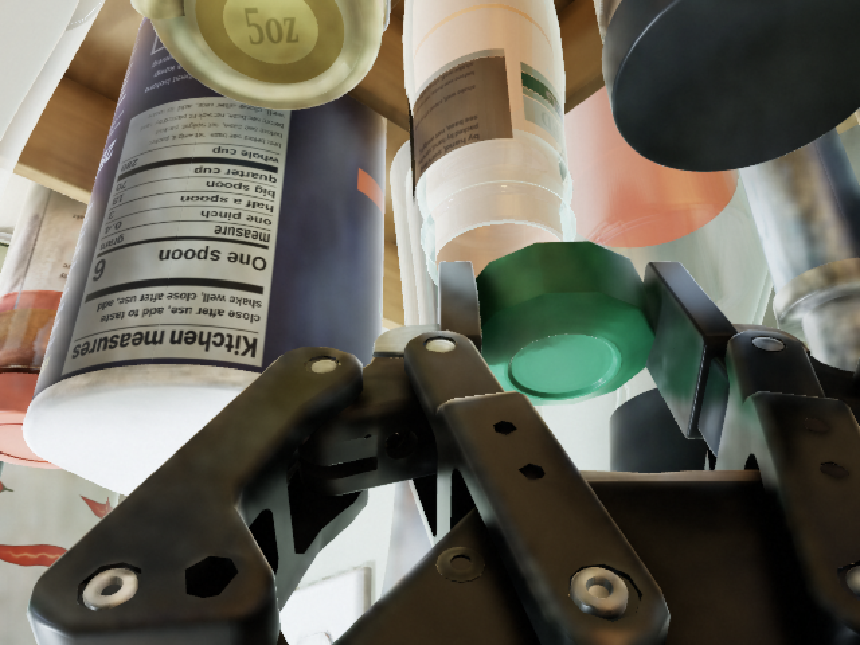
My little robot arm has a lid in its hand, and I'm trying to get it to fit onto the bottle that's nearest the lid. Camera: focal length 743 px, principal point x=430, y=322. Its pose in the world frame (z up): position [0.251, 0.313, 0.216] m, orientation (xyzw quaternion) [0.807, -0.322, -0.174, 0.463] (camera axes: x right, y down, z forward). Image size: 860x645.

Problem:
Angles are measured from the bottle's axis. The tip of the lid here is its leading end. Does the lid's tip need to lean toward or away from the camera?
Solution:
It needs to lean toward the camera.

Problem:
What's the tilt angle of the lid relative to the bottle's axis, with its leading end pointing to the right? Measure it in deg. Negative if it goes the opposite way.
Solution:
-2

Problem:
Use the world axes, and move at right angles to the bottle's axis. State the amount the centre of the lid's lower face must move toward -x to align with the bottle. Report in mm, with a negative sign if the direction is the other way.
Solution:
9.0

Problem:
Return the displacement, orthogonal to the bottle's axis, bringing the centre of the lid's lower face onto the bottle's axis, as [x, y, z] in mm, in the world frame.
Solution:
[-9.0, 5.9, 0.0]

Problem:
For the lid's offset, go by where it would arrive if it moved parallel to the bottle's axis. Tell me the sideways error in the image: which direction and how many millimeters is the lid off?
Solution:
Right, 10.8 mm

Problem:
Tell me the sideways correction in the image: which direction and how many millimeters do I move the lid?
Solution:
Left, 10.8 mm

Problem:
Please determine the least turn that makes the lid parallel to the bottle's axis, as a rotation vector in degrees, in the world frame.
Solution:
[7, -6, 0]

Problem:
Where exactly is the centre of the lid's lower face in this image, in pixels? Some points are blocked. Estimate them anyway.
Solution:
x=551, y=305

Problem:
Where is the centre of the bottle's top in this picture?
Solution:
x=500, y=265

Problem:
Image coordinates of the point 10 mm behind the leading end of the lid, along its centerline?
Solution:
x=557, y=340

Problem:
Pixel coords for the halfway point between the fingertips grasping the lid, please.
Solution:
x=553, y=301

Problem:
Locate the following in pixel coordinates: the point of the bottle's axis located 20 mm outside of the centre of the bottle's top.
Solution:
x=506, y=339

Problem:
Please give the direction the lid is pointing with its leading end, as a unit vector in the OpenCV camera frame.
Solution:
[-0.02, -0.77, 0.64]

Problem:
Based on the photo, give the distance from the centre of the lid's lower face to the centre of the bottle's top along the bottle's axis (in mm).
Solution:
12.5

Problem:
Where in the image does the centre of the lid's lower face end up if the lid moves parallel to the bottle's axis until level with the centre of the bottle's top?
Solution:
x=546, y=260

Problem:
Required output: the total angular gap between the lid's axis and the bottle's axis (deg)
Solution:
9

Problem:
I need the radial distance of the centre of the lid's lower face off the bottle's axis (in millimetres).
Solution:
10.8
